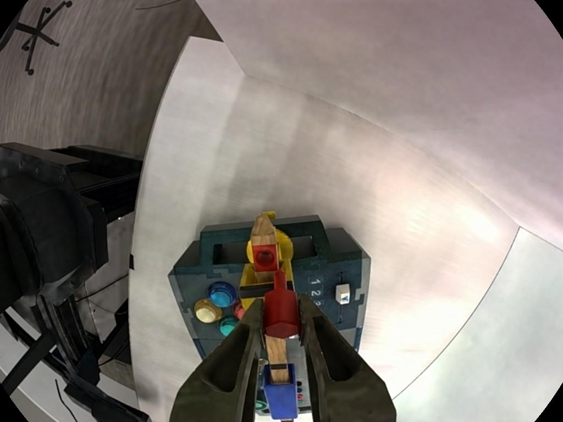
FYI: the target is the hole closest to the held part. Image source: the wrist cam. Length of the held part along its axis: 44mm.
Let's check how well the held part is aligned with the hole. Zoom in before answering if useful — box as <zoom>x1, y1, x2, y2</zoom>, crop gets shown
<zoom>230, 220, 330, 320</zoom>
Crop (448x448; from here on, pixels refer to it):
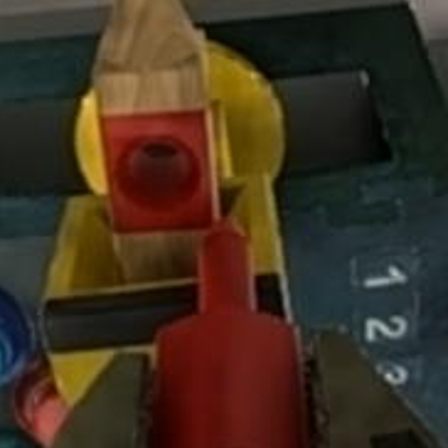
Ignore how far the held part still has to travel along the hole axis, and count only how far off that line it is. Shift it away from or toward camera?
Toward
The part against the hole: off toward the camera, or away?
away
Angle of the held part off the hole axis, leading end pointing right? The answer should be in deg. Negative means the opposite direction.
-1
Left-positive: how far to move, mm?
9.7 mm
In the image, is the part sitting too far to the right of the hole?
Yes
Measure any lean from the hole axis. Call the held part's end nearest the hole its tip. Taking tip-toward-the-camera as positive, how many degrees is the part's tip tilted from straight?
15 degrees
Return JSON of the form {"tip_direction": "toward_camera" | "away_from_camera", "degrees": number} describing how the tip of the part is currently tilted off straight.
{"tip_direction": "toward_camera", "degrees": 15}
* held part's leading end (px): (224, 223)
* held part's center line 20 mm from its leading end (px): (228, 334)
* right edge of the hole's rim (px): (197, 175)
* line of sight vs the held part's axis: 45°
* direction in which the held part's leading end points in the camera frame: [-0.03, -0.50, 0.87]
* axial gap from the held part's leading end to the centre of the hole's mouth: 10.7 mm
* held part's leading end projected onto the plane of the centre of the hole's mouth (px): (223, 187)
